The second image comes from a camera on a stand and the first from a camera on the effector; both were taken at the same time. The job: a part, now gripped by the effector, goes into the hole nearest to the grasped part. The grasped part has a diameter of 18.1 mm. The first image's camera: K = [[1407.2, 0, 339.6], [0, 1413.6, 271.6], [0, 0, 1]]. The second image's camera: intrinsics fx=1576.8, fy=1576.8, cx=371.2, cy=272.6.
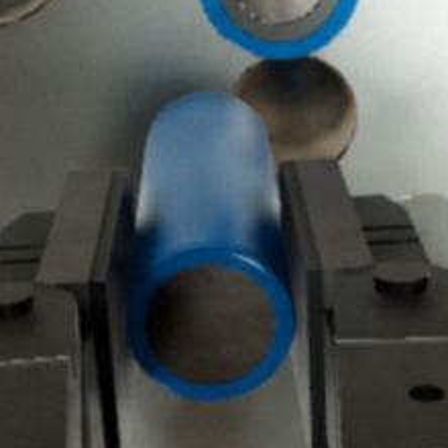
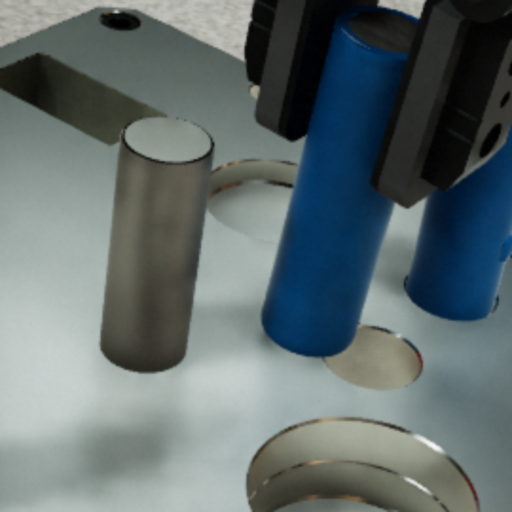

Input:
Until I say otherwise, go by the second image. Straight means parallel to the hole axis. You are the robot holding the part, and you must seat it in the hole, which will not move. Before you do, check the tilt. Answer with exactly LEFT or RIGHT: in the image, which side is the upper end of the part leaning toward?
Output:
RIGHT

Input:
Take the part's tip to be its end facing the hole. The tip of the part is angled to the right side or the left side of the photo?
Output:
It is angled to the left side.

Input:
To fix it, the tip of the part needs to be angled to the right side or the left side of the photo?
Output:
It needs to be angled to the right side.

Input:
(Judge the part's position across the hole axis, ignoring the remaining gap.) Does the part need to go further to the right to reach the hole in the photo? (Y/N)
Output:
Y

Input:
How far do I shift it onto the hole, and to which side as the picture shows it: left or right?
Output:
13.0 mm to the right

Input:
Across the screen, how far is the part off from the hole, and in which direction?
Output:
13.0 mm to the left

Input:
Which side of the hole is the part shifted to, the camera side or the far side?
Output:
The far side, 2.0 mm.

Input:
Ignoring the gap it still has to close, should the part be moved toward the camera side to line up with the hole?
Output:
Yes

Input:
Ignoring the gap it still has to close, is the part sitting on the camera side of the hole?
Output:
No
